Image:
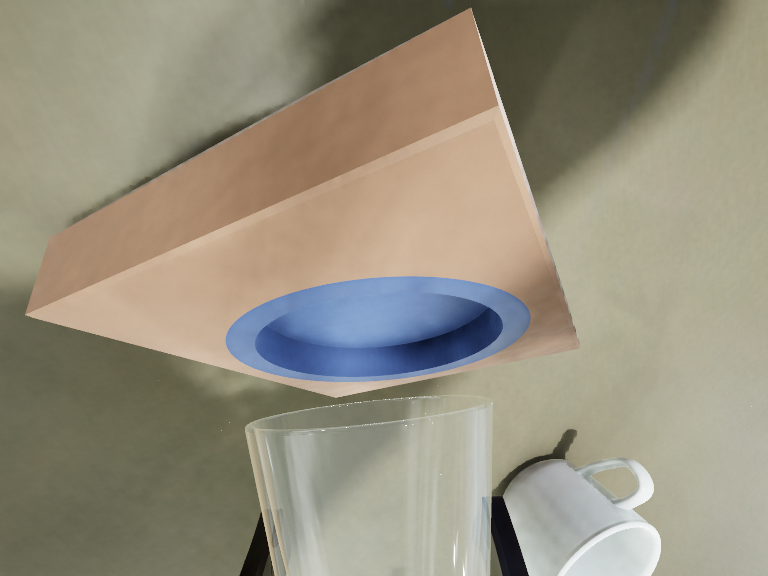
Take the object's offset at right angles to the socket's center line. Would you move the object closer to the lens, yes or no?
Yes
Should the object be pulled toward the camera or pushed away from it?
pulled
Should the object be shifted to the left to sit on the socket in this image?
No
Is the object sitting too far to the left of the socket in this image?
Yes
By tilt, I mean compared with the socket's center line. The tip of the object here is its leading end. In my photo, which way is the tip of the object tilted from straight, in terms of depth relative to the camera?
Toward the camera
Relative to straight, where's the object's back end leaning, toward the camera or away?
It's leaning away from the camera.
